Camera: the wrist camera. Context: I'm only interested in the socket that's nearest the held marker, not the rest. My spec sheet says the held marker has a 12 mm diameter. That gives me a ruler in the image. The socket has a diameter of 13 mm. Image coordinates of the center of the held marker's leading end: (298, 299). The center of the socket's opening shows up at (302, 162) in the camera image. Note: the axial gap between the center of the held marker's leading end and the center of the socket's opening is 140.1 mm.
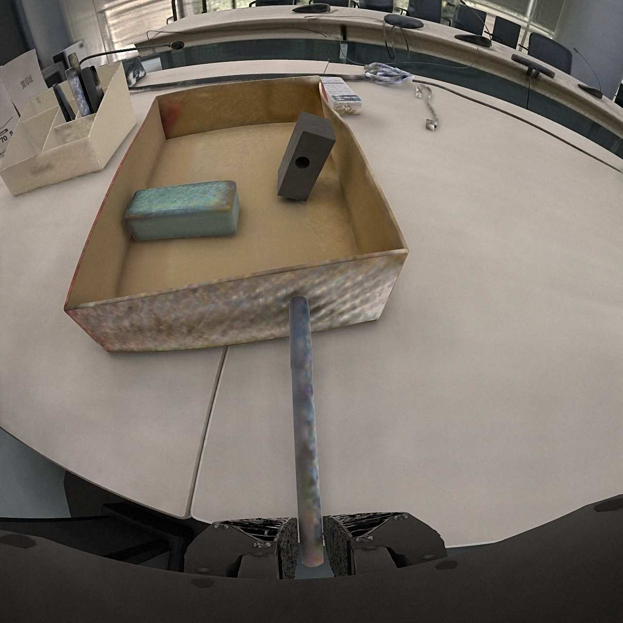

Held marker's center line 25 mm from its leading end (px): (300, 337)
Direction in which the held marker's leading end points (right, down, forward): [-0.06, -0.86, 0.51]
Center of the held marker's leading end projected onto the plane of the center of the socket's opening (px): (293, 166)
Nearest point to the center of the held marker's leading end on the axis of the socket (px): (311, 295)
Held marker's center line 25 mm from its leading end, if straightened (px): (300, 337)
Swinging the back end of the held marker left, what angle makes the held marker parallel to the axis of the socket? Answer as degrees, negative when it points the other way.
0
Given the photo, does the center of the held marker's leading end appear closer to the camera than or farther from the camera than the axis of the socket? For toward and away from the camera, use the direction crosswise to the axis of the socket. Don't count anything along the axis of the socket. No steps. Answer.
Farther
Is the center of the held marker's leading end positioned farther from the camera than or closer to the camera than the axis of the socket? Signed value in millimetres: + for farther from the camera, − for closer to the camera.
+4.2
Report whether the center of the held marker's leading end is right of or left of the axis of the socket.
Left
